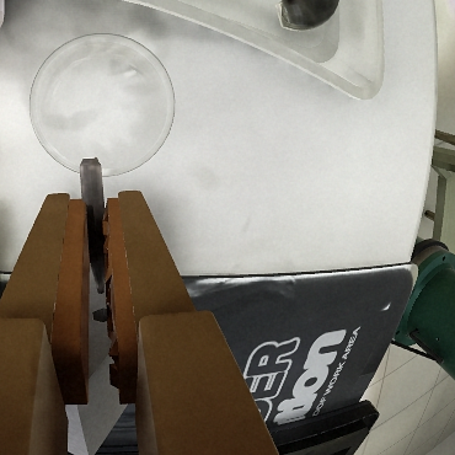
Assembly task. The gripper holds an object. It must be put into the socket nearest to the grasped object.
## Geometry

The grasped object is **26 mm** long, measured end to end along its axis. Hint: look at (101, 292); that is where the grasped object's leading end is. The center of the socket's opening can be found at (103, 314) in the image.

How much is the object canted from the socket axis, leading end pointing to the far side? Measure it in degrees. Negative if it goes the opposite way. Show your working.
Leading end at (101, 292)
20 mm back along its center line: (92, 192)
If it were straight, that would be at (91, 194)
The difference has a component of 2.2 px to the far side
At about 1.46 px/mm, that's 2.2 / 1.46 = 1.5 mm
Its tail end leans asin(1.5 / 20) = 4° that way, so its leading end points to the near side
Final answer: -4
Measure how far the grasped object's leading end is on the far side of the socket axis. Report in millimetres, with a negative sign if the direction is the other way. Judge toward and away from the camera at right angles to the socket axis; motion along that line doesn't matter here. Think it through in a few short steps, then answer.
Leading end at (101, 292), socket at (103, 314)
Gap along the axis ≈ 9.4 mm
Pushed straight in, it lands at (104, 329)
Its miss has a component of 14.7 px to the near side
Scale that way ≈ 2.68 px/mm
Offset = 14.7 / 2.68 = 5.5 mm
Final answer: -5.5
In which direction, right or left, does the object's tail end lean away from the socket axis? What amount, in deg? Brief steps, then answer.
Leading end at (101, 292)
20 mm back along its center line: (92, 192)
If it were straight, that would be at (91, 194)
The difference has a component of 1.2 px right
At about 5.61 px/mm, that's 1.2 / 5.61 = 0.2 mm
Its tail end leans asin(0.2 / 20) = 1° that way, so its leading end points left
Final answer: right, 1°
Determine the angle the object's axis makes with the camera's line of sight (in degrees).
63°
